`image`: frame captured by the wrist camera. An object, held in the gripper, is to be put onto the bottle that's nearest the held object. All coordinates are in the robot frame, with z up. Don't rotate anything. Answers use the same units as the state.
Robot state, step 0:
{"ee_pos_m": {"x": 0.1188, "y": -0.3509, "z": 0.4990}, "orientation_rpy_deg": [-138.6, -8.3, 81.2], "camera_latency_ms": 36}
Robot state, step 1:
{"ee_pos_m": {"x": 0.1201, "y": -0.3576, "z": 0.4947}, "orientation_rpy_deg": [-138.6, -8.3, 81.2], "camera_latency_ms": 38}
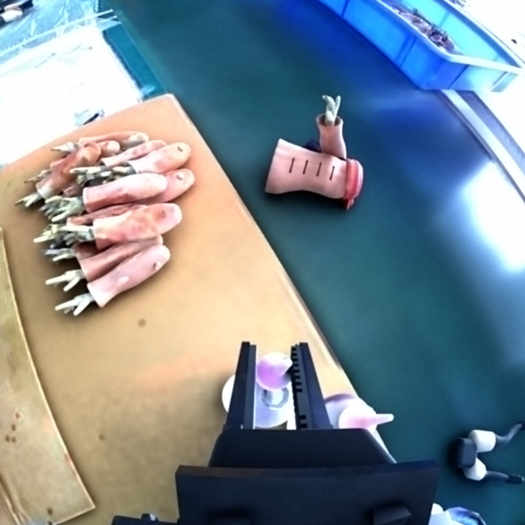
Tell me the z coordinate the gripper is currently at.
0.4947
